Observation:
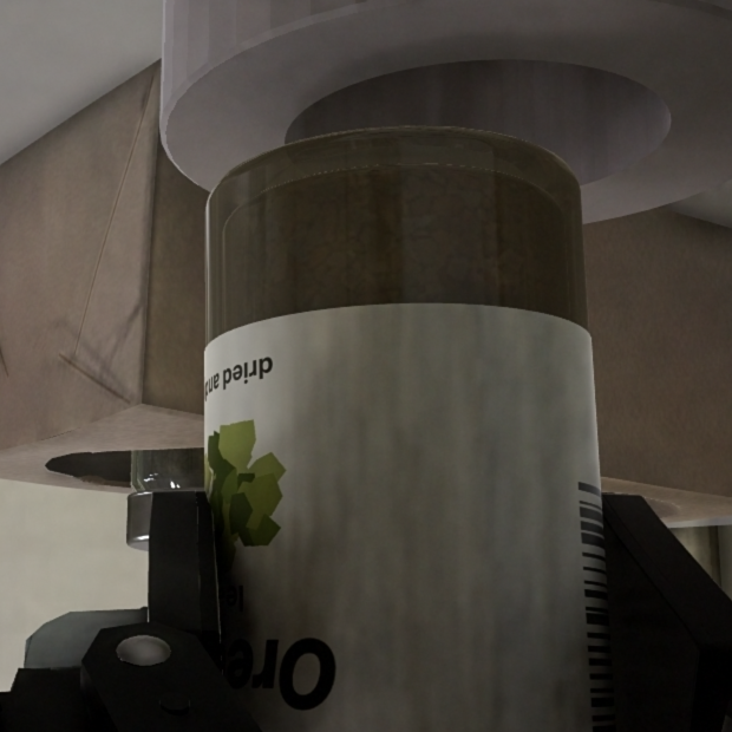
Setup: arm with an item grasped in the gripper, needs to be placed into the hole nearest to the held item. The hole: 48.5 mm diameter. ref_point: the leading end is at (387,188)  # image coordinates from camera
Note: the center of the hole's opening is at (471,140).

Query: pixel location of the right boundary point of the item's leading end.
(575,176)

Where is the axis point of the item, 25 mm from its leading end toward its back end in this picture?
(394,387)

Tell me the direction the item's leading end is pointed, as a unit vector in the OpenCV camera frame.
[0.01, -0.98, 0.21]

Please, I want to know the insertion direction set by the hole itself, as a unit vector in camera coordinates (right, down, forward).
[0.03, -0.98, 0.21]

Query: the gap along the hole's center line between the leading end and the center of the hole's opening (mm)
10

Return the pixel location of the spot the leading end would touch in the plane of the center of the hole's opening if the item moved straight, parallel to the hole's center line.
(387,112)

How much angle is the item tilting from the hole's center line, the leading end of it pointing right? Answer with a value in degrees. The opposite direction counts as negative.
-1

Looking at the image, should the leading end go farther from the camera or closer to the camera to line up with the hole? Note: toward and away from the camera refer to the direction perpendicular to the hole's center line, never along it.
Farther

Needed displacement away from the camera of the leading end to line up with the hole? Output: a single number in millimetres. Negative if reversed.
11

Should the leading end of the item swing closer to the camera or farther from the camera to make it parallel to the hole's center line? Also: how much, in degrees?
1 deg farther
